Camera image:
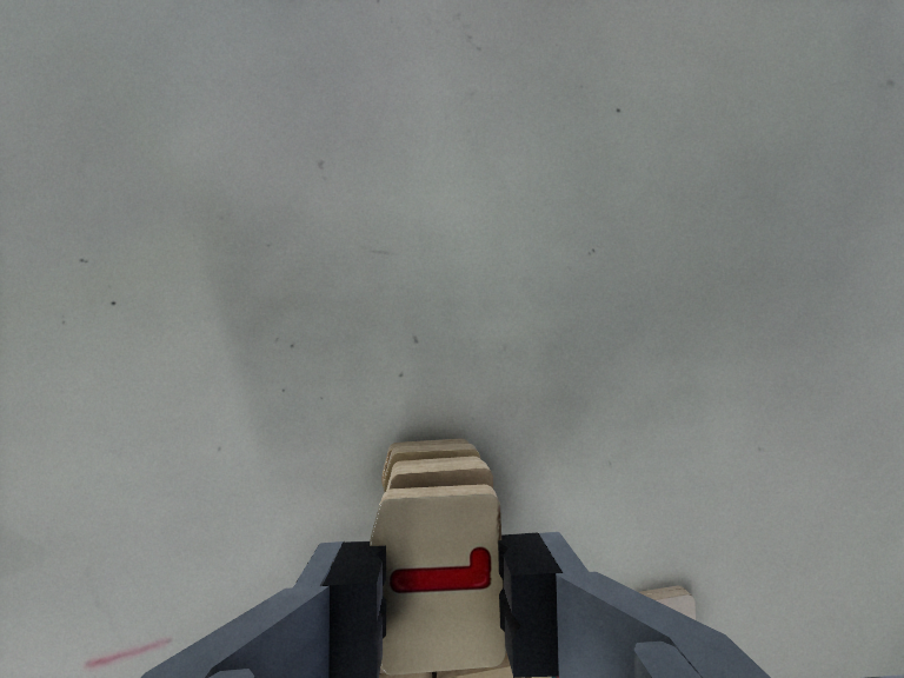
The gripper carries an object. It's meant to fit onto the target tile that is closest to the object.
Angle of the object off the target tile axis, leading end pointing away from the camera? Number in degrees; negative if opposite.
5
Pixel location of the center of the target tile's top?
(440, 540)
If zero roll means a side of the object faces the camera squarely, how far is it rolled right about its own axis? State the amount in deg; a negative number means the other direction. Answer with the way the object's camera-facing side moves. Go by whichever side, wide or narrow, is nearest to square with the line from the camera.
0
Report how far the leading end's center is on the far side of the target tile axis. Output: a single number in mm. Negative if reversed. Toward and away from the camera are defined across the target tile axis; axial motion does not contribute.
0.2
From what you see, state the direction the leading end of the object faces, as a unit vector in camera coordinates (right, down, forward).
[-0.06, 0.06, 1.00]
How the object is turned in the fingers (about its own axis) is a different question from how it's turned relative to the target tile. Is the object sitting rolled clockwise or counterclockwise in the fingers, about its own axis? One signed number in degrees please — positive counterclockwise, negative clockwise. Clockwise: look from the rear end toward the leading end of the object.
1
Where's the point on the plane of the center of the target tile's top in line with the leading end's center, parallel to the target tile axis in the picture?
(434, 543)
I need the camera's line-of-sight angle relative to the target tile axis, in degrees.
32 deg
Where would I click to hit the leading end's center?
(437, 566)
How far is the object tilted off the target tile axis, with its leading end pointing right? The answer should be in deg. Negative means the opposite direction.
4
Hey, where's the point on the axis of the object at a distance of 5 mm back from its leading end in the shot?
(437, 580)
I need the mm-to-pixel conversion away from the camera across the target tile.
3.9
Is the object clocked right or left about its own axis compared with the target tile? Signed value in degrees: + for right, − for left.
0
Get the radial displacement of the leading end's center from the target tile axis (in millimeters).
1.8 mm
